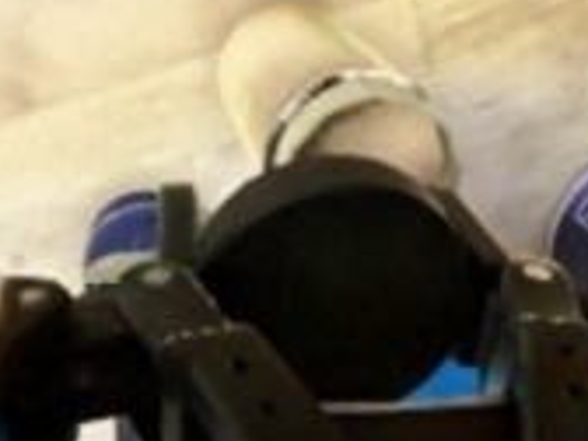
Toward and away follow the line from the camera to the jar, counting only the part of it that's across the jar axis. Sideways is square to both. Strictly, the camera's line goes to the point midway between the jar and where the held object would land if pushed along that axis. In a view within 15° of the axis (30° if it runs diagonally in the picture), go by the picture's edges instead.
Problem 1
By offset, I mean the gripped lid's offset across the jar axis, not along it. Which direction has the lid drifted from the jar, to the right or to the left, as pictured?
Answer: It has drifted to the left.
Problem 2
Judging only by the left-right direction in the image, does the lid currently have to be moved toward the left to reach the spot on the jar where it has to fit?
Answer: No
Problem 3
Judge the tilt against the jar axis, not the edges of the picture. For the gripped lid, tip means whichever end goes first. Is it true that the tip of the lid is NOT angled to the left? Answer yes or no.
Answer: yes
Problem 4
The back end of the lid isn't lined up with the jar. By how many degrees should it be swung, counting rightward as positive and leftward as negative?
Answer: +4°
